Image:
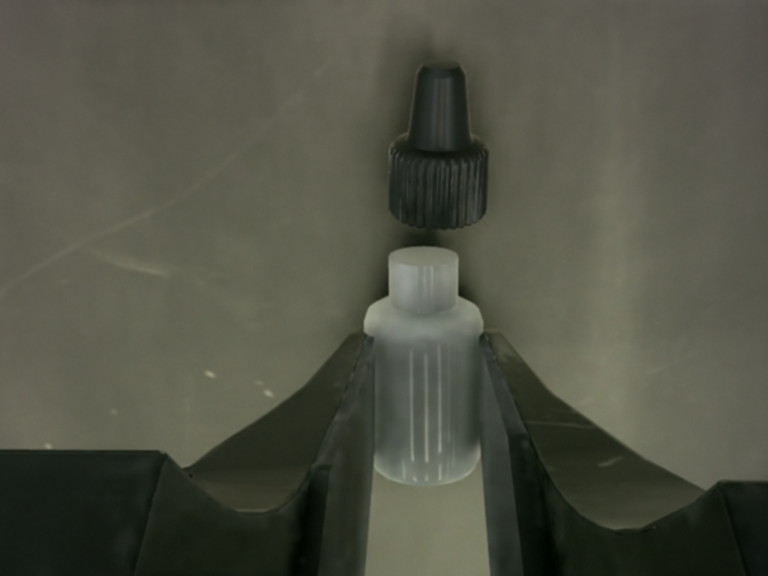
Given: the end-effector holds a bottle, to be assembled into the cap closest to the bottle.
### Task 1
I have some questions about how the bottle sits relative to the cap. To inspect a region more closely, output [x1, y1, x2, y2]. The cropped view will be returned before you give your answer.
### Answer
[220, 160, 610, 550]
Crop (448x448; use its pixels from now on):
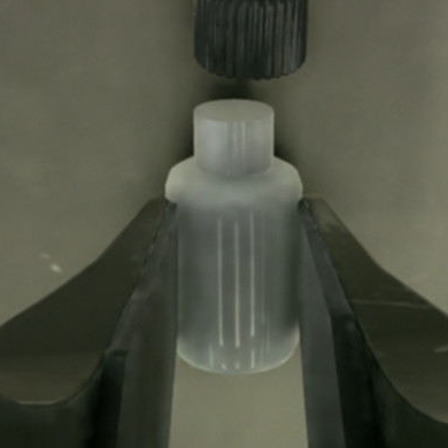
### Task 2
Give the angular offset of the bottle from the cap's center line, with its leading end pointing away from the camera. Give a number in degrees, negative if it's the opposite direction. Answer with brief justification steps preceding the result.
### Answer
Leading end at [233, 110]
30 mm back along its center line: [233, 291]
If it were straight, that would be at [229, 270]
The difference has a component of 23.9 px nearer to the camera
At about 3.9 px/mm, that's 23.9 / 3.9 = 6.1 mm
Its rear end leans asin(6.1 / 30) = 12° that way, so its leading end points further from the camera
Answer: 12
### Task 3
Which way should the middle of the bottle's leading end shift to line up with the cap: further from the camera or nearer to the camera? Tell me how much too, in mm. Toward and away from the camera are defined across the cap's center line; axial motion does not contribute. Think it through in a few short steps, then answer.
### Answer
Leading end at [233, 110], cap at [249, 58]
Gap along the axis ≈ 10.0 mm
Pushed straight in, it lands at [235, 49]
Its miss has a component of 8.6 px further from the camera
Scale that way ≈ 3.0 px/mm
Offset = 8.6 / 3.0 = 2.9 mm
Answer: Nearer, 2.9 mm
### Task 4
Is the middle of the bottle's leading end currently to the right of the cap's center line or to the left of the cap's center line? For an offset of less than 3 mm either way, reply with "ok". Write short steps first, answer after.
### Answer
Leading end at [233, 110], cap at [249, 58]
Gap along the axis ≈ 10.0 mm
Pushed straight in, it lands at [235, 49]
Its miss has a component of 14.7 px to the left
Scale that way ≈ 7.05 px/mm
Offset = 14.7 / 7.05 = 2.1 mm
Answer: ok
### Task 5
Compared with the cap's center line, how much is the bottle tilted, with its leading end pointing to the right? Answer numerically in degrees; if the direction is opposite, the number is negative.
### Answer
-1
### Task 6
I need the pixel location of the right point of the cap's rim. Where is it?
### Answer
[295, 59]
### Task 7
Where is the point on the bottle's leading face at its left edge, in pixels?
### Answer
[193, 110]
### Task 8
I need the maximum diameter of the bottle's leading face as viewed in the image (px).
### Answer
80 px
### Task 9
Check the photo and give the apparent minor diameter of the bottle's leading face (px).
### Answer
23 px
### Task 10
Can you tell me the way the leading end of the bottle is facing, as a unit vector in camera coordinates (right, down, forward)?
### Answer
[-0.01, -0.95, -0.32]
